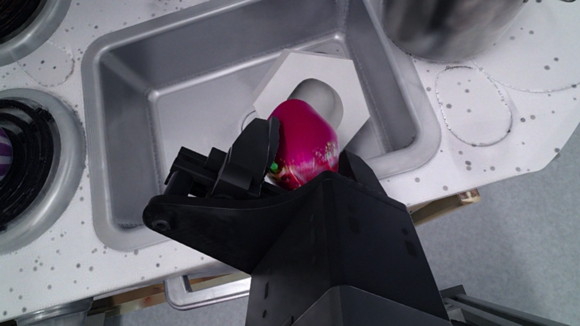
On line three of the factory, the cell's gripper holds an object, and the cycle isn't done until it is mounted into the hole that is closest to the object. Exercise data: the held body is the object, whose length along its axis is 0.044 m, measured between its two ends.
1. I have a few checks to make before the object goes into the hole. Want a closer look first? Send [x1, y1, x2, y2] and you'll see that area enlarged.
[180, 10, 400, 230]
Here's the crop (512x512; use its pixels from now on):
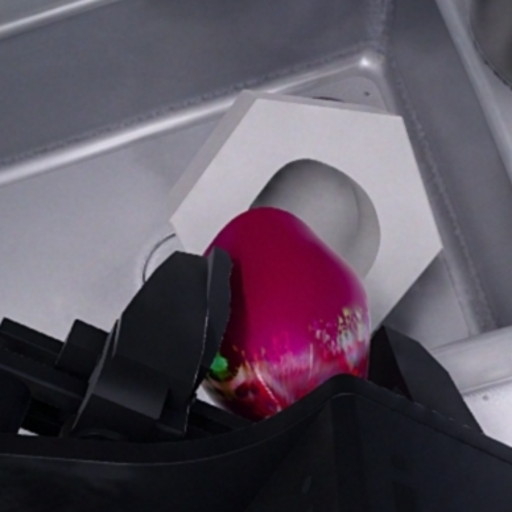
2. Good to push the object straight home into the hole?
Not yet. Swing the object's rear end 8° right and 10° toward the top of the picture, pivoting on its leading end. Shift the object 20.7 mm right and 1.7 mm toward the bottom of the picture. Then guide it straight in.
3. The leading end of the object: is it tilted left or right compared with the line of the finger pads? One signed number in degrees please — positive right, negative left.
0
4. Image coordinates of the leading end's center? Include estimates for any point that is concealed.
[275, 297]
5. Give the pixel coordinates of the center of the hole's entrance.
[310, 235]
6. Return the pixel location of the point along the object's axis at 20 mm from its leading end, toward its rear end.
[277, 345]
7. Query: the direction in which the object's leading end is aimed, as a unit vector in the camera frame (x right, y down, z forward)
[0.00, -0.54, 0.84]
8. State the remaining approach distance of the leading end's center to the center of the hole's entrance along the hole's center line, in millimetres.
59.9 mm
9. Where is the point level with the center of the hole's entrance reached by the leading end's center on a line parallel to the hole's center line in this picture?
[242, 232]
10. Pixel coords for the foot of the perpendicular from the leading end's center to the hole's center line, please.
[364, 300]
